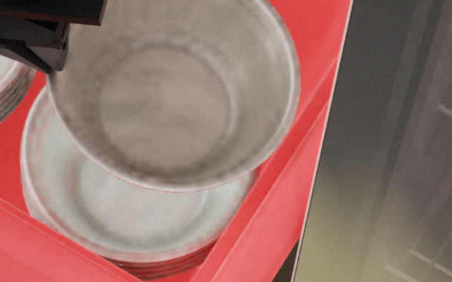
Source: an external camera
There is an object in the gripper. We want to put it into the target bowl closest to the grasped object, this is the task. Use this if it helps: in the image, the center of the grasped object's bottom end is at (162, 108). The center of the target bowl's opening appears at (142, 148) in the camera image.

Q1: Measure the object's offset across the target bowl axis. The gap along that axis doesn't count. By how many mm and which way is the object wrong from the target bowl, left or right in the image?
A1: 11.3 mm right

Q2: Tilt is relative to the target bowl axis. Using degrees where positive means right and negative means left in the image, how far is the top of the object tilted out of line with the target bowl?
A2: 6°

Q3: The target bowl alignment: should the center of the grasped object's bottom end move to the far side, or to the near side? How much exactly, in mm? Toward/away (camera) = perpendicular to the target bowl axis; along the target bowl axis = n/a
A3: 7.6 mm to the near side

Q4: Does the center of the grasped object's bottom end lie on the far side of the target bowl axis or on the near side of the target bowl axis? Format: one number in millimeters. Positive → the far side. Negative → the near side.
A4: 7.6
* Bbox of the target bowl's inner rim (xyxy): [31, 49, 253, 252]
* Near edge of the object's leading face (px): (160, 177)
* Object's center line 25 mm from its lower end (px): (167, 91)
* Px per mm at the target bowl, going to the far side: 1.5
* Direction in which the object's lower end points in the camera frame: [-0.17, 0.37, 0.92]
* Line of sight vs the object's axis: 24 degrees
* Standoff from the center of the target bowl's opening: 44.2 mm
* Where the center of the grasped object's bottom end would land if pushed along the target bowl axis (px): (161, 138)
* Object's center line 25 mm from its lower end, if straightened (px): (163, 90)
